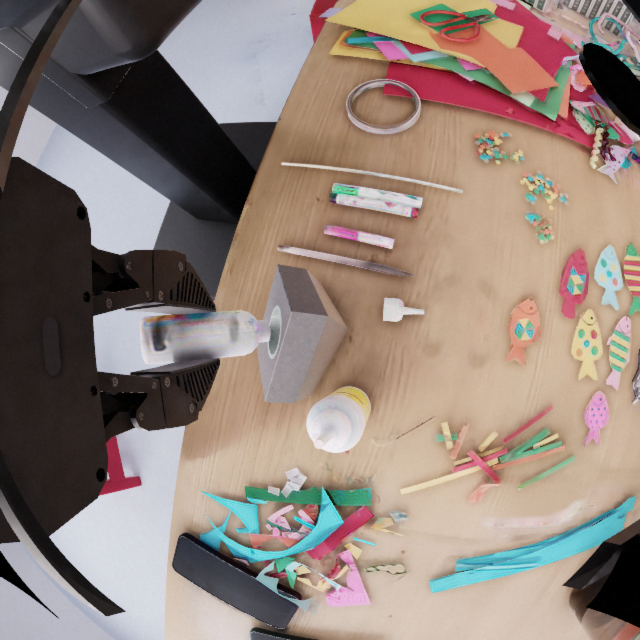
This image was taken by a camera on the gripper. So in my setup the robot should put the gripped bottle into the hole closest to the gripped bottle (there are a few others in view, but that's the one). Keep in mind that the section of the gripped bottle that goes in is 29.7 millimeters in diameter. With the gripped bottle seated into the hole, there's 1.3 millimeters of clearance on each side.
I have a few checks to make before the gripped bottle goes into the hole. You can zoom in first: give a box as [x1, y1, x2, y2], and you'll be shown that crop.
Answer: [130, 240, 330, 440]
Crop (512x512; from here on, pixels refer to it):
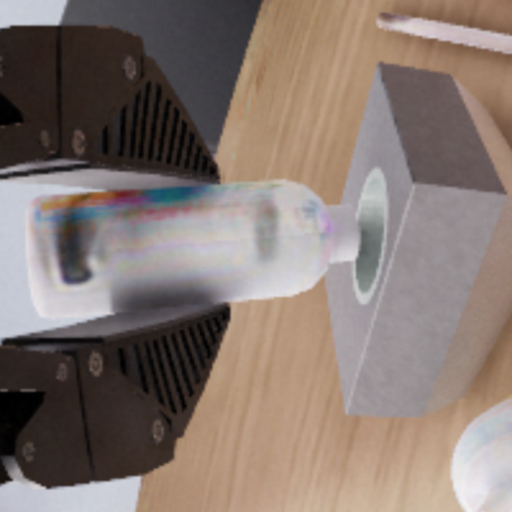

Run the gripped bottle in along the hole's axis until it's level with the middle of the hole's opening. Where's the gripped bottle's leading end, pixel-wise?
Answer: x=370, y=234

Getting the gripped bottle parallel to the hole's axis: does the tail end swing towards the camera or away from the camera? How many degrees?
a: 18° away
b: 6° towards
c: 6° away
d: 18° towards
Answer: c

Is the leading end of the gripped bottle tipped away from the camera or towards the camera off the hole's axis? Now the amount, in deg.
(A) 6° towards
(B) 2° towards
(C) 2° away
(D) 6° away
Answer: D

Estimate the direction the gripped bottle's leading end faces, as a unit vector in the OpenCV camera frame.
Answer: [0.88, -0.07, 0.47]

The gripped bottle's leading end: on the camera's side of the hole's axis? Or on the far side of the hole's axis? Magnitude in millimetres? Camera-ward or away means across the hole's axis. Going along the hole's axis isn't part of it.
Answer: Can't tell exactly from this view: somewhere between 7 mm to the camera's side and 6 mm to the far side. A closer look or another angle would help.

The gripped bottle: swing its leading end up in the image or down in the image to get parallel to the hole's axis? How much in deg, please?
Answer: Down, 10°

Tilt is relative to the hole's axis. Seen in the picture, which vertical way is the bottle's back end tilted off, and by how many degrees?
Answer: Down, 10°

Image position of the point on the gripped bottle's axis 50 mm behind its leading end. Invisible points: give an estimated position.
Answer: x=169, y=247

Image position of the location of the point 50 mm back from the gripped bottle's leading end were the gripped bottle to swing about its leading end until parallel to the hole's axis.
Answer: x=169, y=212

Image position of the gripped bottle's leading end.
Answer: x=350, y=232

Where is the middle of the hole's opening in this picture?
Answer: x=368, y=235
